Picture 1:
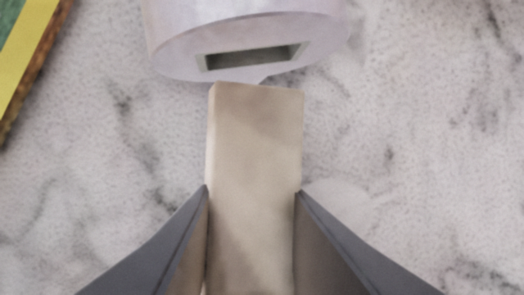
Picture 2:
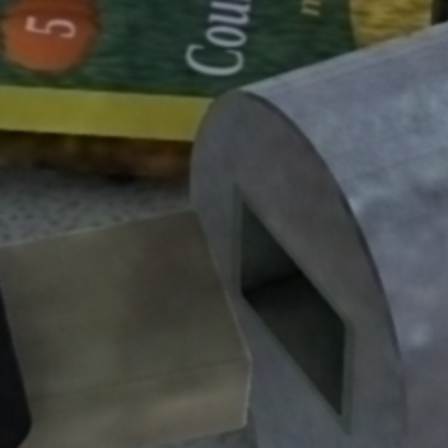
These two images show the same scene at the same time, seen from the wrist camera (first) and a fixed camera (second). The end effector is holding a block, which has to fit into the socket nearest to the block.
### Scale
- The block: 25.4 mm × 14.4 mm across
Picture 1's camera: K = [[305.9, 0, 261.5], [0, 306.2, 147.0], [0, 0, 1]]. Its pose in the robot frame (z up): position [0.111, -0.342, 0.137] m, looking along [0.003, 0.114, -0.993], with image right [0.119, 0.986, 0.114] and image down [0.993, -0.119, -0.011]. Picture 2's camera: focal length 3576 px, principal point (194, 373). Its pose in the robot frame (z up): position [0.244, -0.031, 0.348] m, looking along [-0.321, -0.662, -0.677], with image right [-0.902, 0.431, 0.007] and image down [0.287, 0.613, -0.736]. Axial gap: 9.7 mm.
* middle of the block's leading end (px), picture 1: (255, 89)
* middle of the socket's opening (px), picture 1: (251, 57)
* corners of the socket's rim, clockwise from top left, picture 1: (203, 55), (302, 43), (290, 60), (207, 70)
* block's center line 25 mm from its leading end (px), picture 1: (251, 175)
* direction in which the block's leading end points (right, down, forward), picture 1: [0.05, -1.00, 0.01]
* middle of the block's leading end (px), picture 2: (222, 317)
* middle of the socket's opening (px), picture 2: (291, 308)
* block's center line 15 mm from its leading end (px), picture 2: (107, 339)
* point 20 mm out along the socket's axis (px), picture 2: (150, 356)
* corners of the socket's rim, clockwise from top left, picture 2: (242, 198), (345, 323), (341, 418), (240, 293)
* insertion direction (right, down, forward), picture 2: [0.89, -0.31, 0.34]
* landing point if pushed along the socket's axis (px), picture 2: (289, 294)
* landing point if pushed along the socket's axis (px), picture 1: (250, 56)

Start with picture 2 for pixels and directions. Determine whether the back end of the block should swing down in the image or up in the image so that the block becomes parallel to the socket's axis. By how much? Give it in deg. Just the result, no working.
8 deg down

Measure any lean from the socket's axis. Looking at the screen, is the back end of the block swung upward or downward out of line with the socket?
upward

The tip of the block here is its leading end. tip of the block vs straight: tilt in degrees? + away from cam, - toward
-9°

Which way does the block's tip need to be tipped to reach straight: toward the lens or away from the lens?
Away from the lens, by 9°.

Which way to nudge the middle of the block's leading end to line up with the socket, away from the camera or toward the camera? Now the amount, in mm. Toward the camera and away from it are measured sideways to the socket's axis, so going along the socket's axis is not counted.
1.1 mm away

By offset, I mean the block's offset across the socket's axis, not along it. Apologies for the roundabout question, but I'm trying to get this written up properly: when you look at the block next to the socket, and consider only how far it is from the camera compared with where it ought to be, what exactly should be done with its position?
Move it farther from the camera

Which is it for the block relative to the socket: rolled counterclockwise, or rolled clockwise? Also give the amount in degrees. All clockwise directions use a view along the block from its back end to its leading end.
11 deg clockwise

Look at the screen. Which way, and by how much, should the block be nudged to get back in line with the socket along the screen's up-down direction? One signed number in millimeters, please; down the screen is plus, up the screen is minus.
+1.7 mm

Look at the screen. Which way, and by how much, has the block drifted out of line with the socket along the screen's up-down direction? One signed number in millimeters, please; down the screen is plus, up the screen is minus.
-1.7 mm

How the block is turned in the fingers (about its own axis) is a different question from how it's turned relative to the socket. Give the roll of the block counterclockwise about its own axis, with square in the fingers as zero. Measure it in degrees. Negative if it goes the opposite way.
-12
